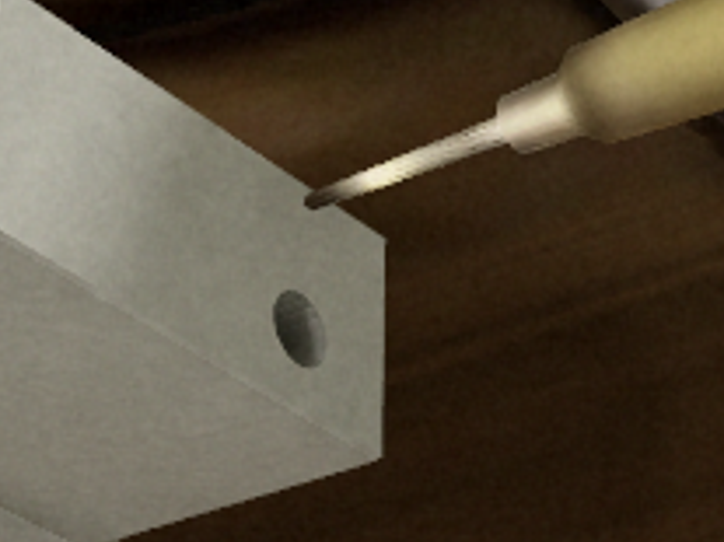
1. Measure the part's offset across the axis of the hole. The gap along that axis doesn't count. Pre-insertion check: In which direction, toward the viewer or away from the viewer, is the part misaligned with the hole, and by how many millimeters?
Away from the viewer, 4.4 mm
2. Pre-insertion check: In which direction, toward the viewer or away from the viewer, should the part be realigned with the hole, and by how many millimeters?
Toward the viewer, 4.4 mm
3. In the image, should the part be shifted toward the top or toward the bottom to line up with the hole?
Toward the bottom
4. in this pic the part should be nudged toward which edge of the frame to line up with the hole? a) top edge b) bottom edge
b
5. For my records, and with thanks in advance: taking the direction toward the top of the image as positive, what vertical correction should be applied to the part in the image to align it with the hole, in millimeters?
-7.8 mm
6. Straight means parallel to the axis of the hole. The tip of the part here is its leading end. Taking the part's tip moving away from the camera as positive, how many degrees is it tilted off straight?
-1.8°
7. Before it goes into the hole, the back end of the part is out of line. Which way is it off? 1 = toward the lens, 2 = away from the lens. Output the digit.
2
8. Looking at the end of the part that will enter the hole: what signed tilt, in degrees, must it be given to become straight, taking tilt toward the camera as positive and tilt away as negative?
-1.8°
